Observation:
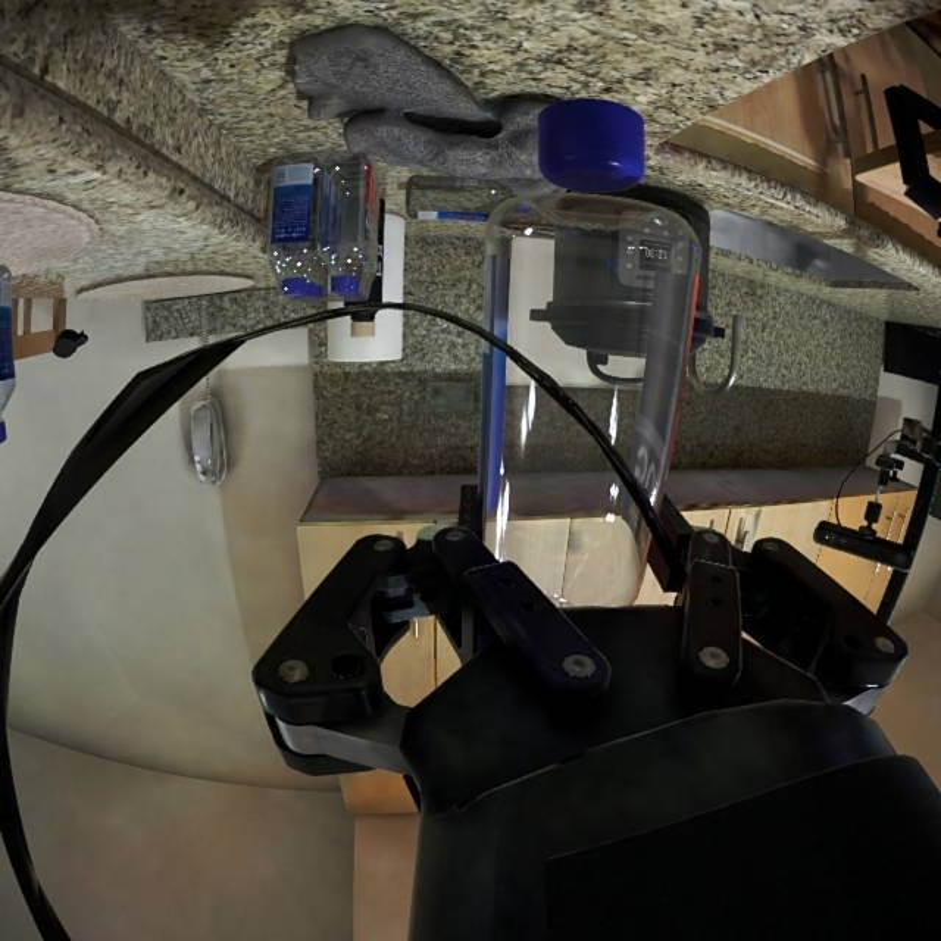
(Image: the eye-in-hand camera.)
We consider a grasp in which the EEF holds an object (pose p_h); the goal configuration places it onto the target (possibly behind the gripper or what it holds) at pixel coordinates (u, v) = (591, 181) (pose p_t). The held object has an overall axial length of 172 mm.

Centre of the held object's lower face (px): (591, 205)
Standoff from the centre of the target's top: 5.2 mm
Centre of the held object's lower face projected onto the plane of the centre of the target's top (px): (591, 189)
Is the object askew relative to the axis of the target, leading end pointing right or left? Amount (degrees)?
Right, 2 degrees
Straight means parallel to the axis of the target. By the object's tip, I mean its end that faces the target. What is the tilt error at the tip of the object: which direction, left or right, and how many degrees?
Right, 2°
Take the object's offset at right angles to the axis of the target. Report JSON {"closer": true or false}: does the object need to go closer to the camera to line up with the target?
{"closer": true}
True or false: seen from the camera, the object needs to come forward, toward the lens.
True
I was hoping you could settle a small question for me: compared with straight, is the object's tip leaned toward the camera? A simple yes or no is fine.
Yes
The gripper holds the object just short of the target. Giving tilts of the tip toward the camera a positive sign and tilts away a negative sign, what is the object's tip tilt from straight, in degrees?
+8°
